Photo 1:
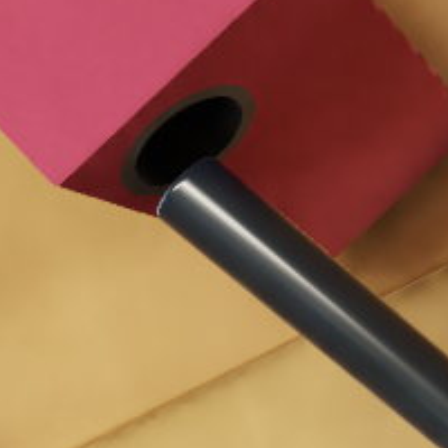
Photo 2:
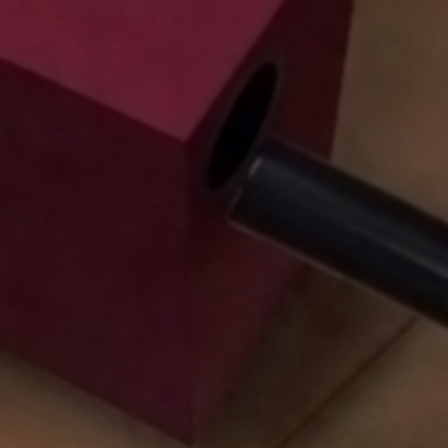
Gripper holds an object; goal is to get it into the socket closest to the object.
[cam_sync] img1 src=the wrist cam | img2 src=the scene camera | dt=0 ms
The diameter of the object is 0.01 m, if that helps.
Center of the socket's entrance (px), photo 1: [190, 141]
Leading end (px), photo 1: [185, 186]
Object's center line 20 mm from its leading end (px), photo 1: [322, 301]
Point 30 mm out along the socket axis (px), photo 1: [368, 331]
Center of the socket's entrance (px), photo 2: [242, 126]
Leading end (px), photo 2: [245, 176]
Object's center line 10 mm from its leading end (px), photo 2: [335, 219]
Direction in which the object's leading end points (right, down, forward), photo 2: [-0.90, -0.43, -0.05]
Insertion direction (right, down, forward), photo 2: [-0.87, -0.47, 0.14]
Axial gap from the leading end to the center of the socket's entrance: 2.7 mm
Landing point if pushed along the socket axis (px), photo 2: [221, 164]
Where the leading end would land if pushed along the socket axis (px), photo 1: [169, 168]
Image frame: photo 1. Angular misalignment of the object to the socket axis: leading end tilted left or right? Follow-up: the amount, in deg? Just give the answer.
7° left
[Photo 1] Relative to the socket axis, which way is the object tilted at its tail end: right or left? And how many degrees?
7° right
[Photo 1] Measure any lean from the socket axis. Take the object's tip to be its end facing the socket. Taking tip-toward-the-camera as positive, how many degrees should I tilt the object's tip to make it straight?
-9 degrees
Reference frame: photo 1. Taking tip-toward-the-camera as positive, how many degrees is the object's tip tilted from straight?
9 degrees
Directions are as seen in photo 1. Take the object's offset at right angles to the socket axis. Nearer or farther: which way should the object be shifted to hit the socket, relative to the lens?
Nearer
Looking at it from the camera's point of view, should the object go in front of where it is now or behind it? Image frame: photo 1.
front
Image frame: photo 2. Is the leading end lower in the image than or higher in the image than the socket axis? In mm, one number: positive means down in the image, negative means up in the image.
4.4
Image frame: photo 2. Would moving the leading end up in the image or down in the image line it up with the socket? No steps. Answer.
Up
